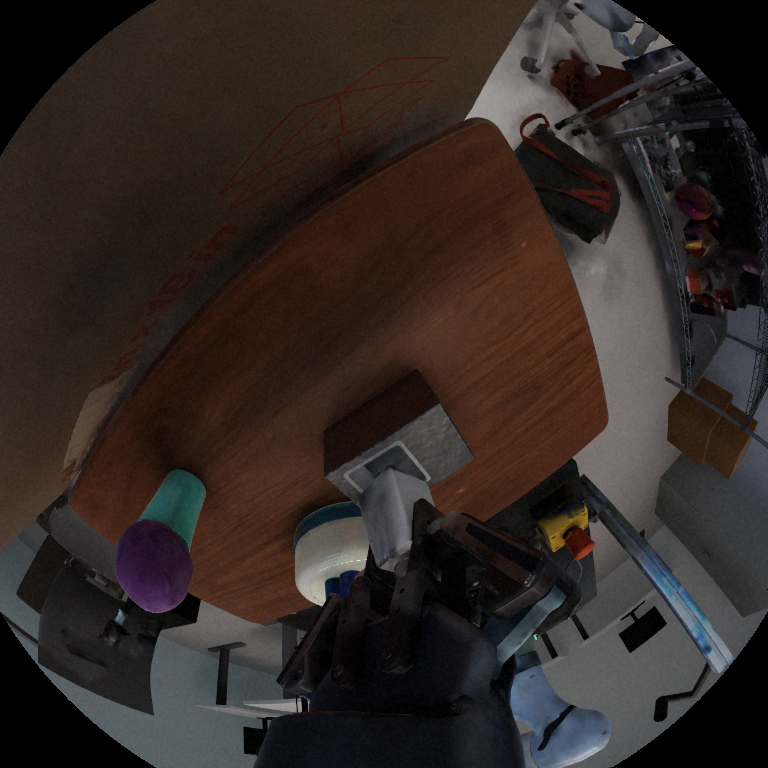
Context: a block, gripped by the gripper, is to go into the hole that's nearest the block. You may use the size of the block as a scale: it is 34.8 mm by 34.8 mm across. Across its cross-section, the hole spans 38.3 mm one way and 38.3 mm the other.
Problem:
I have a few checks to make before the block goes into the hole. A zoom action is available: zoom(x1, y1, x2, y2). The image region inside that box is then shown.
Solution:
zoom(310, 420, 460, 570)
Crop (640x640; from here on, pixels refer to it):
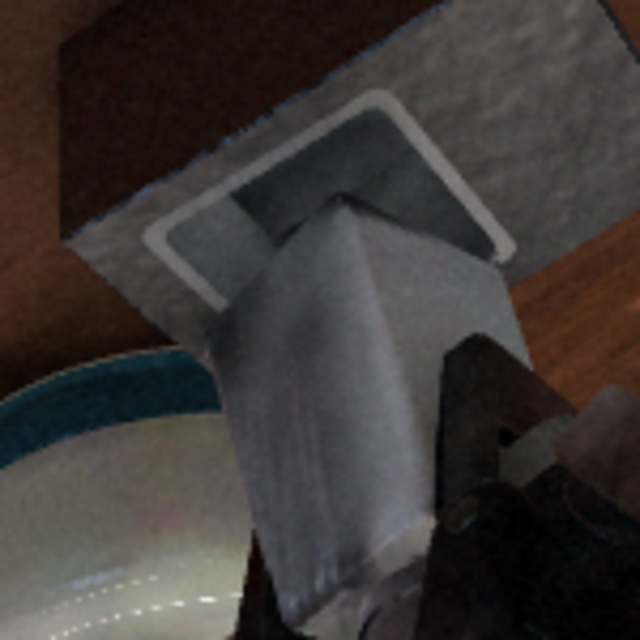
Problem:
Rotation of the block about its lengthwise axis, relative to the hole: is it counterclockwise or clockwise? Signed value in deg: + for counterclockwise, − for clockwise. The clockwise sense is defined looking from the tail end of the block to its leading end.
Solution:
19
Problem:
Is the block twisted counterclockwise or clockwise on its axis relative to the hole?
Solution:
Counterclockwise
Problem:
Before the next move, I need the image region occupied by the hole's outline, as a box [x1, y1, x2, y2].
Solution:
[157, 101, 501, 368]
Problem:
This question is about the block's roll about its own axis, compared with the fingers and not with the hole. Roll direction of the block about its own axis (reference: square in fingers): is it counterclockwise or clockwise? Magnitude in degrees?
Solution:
6° counterclockwise
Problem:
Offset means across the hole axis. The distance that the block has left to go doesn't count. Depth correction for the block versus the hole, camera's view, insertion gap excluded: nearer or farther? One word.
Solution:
nearer
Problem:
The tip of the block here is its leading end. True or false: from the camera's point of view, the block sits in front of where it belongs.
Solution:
False
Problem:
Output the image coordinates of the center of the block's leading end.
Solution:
(352, 300)
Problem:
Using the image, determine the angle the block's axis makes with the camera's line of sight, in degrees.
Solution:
45
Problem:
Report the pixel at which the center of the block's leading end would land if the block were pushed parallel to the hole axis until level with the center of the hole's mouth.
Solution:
(351, 297)
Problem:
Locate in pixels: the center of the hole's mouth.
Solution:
(336, 246)
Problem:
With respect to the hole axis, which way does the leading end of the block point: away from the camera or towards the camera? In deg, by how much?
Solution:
1° away
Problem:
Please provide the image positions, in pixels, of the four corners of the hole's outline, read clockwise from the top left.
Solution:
(157, 236), (377, 101), (501, 250), (300, 368)
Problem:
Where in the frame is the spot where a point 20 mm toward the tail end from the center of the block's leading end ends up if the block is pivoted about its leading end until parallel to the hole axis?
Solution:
(378, 394)
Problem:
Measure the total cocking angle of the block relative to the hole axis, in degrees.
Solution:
1
